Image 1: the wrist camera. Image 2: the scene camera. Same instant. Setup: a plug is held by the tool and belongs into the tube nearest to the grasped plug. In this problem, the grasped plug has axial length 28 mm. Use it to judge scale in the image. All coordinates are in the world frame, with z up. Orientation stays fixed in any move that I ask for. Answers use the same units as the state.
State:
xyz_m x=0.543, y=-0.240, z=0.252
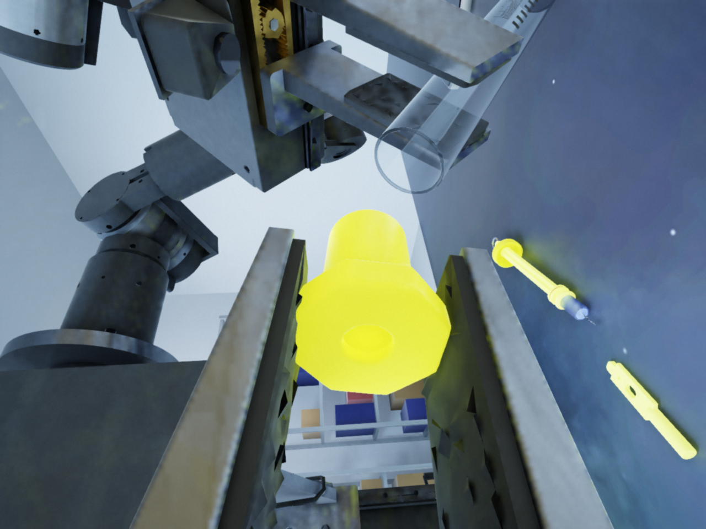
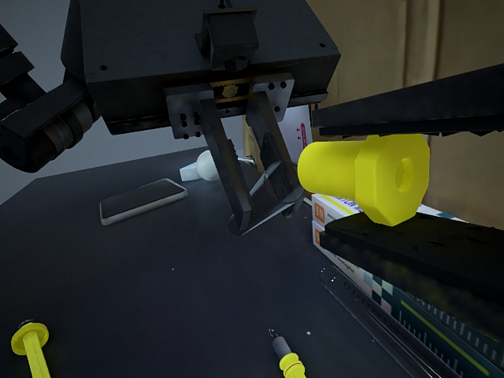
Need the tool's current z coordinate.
0.252
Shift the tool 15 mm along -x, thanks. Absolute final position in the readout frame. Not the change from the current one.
x=0.528, y=-0.240, z=0.252
